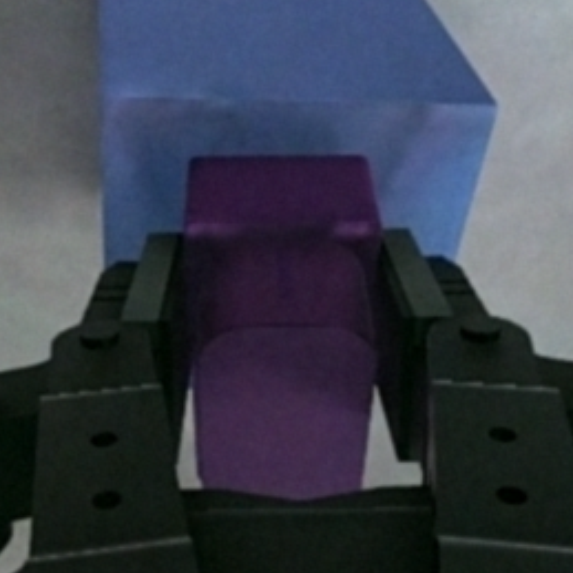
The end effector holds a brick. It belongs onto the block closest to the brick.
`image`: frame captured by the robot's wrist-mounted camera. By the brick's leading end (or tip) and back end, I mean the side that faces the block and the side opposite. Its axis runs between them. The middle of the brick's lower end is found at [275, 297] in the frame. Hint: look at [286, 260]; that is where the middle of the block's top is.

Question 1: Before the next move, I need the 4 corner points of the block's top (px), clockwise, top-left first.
[99, 96], [505, 97], [423, 382], [104, 396]
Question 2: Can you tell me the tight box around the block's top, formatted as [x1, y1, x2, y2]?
[99, 96, 505, 396]
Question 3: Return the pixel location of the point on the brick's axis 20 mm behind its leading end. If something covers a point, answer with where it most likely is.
[279, 377]
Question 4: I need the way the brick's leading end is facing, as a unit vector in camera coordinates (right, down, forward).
[0.00, -0.61, 0.79]
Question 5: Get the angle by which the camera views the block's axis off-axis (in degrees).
41
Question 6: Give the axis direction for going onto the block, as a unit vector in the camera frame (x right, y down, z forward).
[-0.13, -0.61, 0.78]
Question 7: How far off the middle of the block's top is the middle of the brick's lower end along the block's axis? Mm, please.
5.5 mm
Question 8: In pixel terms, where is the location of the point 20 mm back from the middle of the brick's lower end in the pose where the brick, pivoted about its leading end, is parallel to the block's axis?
[294, 377]
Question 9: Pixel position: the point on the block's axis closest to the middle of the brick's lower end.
[291, 279]
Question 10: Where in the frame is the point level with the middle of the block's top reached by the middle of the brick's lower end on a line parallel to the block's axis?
[270, 277]
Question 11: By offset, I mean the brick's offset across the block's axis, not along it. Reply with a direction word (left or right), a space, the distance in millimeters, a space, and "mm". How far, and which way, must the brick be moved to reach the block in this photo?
right 3.6 mm
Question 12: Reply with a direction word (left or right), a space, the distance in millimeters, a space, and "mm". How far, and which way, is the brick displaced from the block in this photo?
left 3.6 mm
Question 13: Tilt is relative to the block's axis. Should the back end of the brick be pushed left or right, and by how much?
Right, 7°
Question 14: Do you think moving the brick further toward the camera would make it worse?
No
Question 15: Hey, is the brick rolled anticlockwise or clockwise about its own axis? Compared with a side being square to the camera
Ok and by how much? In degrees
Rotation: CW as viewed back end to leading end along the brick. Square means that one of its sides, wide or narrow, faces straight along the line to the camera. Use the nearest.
3° clockwise
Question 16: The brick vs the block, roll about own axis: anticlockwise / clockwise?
Anticlockwise
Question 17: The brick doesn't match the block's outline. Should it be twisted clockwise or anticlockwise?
clockwise
